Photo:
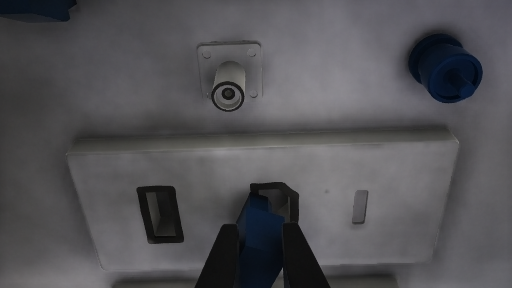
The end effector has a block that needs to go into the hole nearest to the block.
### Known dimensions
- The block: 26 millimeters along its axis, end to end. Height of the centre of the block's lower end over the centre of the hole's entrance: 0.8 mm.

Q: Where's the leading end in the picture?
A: [252, 214]
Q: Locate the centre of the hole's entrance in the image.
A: [274, 212]
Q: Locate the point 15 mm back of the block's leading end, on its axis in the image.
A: [252, 248]
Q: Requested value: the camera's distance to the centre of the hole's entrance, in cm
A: 14.0 cm
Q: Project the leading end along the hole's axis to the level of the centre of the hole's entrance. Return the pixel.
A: [252, 212]
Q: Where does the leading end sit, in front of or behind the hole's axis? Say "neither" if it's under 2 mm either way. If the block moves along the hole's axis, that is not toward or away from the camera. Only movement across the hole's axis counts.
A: neither
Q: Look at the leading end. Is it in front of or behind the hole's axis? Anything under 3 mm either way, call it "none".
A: none
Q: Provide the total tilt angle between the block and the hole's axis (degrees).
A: 1
